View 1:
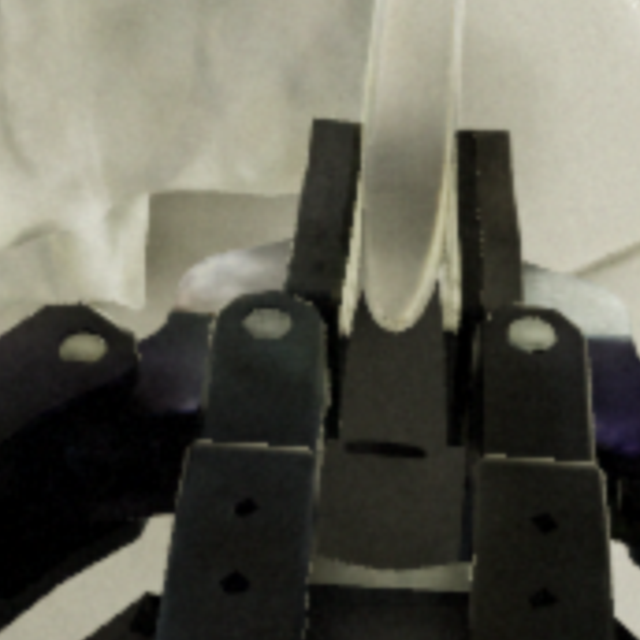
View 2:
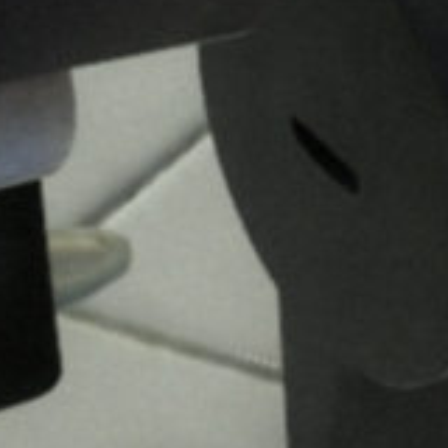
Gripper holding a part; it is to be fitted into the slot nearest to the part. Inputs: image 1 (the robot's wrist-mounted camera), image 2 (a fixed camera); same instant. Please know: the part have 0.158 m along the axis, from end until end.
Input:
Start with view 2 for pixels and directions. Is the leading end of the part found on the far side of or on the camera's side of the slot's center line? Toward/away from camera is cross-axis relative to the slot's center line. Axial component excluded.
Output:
Far side

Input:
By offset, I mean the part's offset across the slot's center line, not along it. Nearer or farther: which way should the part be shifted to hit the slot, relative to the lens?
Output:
Nearer

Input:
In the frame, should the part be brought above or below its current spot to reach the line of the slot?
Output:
Above

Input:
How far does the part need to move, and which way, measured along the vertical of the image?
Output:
3.2 mm toward the top

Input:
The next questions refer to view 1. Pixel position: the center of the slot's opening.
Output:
(385, 448)

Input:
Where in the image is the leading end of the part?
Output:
(392, 328)

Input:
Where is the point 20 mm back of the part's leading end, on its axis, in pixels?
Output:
(402, 208)

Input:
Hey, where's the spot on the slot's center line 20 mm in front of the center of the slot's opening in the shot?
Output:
(392, 342)

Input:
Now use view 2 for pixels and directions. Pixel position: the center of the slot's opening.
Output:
(323, 156)

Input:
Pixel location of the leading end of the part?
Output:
(129, 246)

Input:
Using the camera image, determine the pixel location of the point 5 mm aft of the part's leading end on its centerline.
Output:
(71, 263)

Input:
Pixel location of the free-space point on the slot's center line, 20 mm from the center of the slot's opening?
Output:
(115, 211)

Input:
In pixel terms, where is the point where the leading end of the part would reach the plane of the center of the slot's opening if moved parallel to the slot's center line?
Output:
(323, 191)

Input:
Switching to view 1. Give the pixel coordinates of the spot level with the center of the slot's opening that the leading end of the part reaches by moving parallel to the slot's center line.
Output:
(386, 429)
